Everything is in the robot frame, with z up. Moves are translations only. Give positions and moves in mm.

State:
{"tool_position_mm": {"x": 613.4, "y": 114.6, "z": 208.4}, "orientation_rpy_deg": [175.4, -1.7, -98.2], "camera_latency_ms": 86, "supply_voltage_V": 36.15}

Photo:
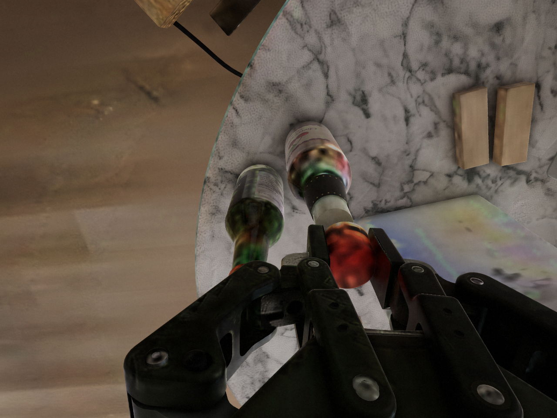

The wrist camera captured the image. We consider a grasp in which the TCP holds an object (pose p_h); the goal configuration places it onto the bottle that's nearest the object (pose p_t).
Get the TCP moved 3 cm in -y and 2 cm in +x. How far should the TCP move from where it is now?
{"x": 20.0, "y": -30.0, "z": 0.0}
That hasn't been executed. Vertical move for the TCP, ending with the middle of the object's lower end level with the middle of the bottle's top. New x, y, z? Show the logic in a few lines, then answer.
Now at {"x": 613.4, "y": 114.6, "z": 208.4}
Move by {"x": 0.0, "y": 0.0, "z": -20.0}
x: 613.4 + 0.0 = 613.4
y: 114.6 + 0.0 = 114.6
z: 208.4 - 20.0 = 188.4
Answer: {"x": 613.4, "y": 114.6, "z": 188.4}
